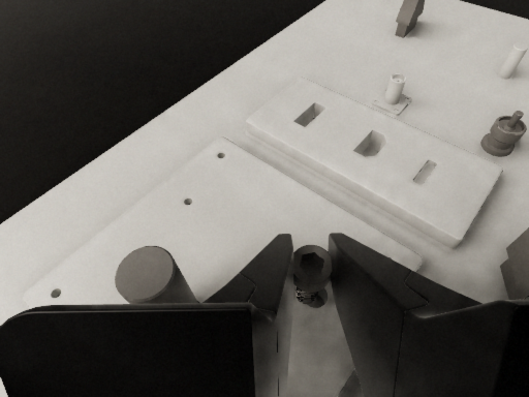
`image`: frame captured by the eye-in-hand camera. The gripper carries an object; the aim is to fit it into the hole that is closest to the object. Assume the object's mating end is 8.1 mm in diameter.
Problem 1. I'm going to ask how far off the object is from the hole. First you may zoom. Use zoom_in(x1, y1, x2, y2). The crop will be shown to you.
zoom_in(250, 230, 360, 340)
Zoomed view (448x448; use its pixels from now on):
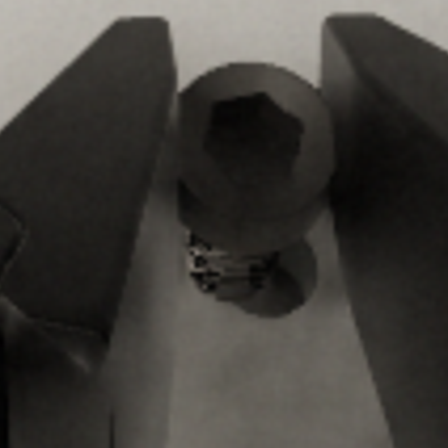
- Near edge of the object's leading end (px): (221, 301)
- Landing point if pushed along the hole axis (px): (228, 260)
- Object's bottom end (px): (229, 257)

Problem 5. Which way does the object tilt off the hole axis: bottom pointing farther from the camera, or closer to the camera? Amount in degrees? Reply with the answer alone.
Farther, 3 degrees

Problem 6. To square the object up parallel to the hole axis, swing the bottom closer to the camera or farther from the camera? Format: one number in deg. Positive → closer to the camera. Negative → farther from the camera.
3
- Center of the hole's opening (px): (266, 267)
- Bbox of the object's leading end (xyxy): [183, 213, 275, 302]
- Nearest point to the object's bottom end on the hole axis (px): (267, 263)

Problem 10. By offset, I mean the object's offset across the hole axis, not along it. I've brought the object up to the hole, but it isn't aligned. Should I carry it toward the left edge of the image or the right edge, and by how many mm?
The right edge, 3 mm

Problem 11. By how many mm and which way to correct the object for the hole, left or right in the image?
3 mm right
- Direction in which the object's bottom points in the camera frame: [0.04, 0.54, 0.84]
